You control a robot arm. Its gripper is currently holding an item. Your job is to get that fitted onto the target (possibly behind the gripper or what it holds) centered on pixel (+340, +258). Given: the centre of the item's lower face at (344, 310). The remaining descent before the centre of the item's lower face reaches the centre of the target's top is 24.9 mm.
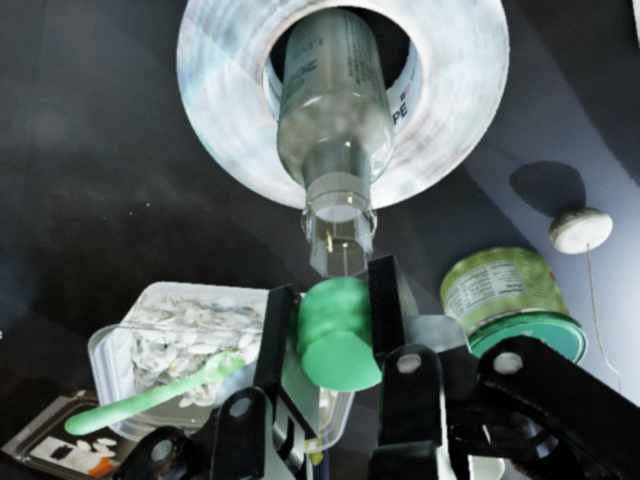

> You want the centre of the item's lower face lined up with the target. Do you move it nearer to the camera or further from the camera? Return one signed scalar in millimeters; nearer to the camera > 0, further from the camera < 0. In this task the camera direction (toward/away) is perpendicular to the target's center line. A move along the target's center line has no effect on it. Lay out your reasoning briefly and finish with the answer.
Leading end at (344, 310), target at (340, 258)
Gap along the axis ≈ 24.9 mm
Pushed straight on, it lands at (341, 250)
Its miss has a component of 8.2 px nearer to the camera
Scale that way ≈ 2.3 px/mm
Offset = 8.2 / 2.3 = 3.6 mm
Answer: -3.6

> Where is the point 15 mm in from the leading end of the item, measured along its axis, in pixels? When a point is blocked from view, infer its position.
(346, 351)

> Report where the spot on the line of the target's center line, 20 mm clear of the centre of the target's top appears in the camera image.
(343, 306)

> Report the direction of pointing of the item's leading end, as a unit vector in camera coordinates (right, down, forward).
[0.00, -0.59, 0.80]

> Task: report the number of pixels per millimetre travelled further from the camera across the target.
2.3

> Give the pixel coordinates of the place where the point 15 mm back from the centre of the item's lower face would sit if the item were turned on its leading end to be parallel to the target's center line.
(346, 355)

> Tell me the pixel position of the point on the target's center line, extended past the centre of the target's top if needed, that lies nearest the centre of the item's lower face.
(343, 319)
